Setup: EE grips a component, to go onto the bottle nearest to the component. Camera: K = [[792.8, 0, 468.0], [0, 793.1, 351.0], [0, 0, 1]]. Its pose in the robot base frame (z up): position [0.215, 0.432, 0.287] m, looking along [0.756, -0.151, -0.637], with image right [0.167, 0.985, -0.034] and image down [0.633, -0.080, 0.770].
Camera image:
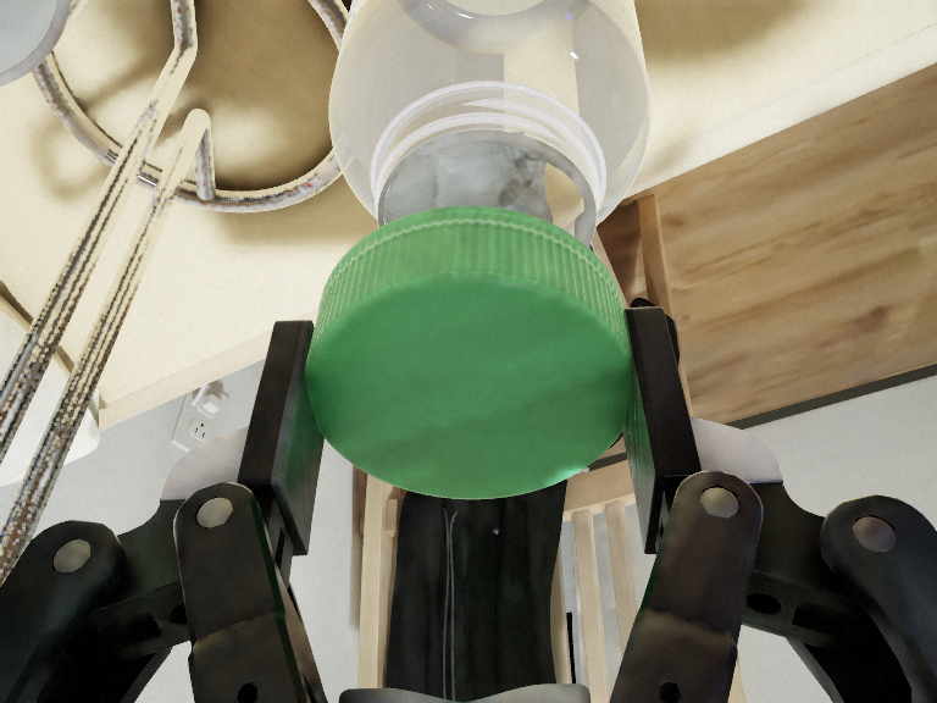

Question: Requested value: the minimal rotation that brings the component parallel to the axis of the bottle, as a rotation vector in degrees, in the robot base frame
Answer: [2, 6, 0]
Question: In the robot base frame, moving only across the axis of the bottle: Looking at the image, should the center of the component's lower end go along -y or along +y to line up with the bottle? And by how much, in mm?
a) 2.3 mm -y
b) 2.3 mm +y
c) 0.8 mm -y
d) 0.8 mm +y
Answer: b
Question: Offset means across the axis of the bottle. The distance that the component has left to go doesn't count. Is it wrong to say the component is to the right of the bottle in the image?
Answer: Yes
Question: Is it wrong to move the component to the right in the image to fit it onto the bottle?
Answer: No
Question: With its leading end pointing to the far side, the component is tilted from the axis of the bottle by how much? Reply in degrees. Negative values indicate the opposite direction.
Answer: 6
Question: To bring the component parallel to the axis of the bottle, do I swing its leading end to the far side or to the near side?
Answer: Near side
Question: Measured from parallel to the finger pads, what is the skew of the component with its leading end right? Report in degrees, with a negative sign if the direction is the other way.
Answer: 1
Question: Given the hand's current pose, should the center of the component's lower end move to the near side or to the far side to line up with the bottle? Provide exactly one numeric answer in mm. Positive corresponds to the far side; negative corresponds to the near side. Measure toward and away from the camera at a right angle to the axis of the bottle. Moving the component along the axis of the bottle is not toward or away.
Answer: 0.7
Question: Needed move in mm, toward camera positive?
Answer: -0.7 mm
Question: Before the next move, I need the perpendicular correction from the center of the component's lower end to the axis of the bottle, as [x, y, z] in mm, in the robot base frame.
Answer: [1.1, 2.3, 0.0]
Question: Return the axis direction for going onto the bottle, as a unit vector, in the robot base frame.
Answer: [0.00, 0.00, -1.00]
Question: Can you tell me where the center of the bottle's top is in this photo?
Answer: [486, 222]
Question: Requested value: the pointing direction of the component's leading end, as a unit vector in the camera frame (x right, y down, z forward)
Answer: [0.02, -0.69, 0.72]
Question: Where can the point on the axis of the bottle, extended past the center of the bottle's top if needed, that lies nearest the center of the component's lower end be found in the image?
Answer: [483, 335]
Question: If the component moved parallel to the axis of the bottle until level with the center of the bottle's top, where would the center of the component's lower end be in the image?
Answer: [475, 220]
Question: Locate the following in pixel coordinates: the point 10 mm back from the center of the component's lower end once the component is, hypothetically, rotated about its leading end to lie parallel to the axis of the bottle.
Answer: [469, 373]
